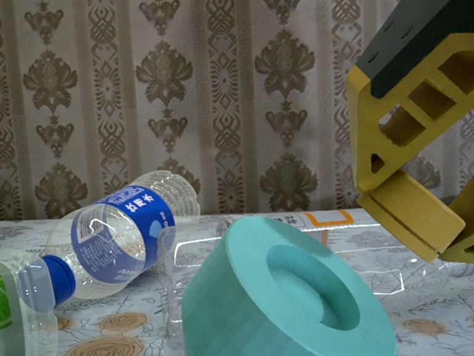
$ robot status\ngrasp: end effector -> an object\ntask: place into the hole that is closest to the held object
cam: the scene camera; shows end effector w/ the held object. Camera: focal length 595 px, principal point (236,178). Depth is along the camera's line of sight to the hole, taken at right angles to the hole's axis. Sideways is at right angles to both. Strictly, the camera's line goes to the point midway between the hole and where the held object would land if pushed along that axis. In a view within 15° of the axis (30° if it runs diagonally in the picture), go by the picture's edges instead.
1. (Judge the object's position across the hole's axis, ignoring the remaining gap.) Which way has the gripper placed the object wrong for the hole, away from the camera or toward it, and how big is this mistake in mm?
Away from the camera, 13 mm.

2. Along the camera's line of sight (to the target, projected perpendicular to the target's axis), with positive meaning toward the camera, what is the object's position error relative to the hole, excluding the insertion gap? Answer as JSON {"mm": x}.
{"mm": -13}

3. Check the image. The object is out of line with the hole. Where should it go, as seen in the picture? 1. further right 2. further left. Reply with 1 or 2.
2

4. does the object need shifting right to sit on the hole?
no

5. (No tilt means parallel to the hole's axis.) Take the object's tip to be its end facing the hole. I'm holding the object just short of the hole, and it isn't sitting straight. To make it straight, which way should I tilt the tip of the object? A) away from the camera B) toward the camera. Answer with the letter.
A

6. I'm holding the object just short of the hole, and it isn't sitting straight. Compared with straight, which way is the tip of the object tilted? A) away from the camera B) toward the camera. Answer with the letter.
B

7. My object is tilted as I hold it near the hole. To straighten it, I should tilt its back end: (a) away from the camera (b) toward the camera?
b
